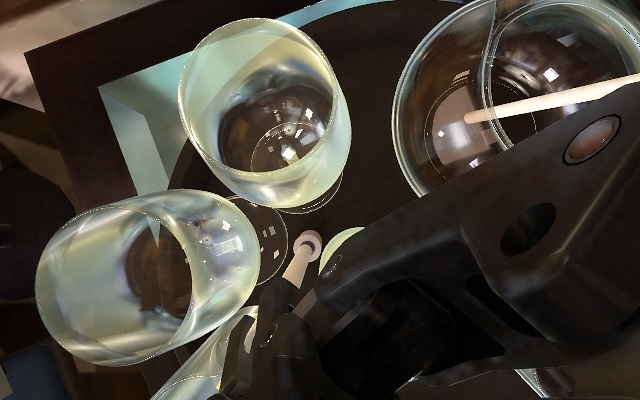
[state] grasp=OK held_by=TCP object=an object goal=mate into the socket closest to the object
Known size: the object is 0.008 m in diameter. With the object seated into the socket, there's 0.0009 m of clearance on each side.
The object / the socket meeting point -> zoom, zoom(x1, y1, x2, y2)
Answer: zoom(270, 200, 370, 300)
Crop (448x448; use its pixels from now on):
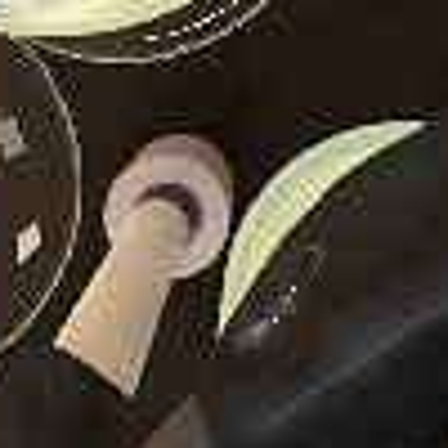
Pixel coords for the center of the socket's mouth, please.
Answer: [167, 217]
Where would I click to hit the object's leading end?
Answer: [158, 228]
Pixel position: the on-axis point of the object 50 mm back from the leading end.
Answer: [137, 273]
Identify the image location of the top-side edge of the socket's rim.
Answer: [167, 181]
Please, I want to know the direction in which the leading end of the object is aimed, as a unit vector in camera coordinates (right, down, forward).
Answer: [0.02, -0.01, 1.00]
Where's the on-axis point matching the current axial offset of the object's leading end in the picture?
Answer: [166, 219]
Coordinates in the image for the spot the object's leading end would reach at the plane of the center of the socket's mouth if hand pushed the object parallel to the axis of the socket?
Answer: [159, 226]
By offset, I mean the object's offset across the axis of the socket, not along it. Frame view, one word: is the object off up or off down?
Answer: down
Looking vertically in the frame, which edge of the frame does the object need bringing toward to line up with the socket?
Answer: The top edge
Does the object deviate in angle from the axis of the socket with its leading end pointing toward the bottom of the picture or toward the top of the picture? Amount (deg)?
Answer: up, 1°
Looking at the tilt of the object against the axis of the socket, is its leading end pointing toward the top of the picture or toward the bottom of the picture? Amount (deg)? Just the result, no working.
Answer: up, 1°
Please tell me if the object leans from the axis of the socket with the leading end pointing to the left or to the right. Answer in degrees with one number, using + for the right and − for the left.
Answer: 1
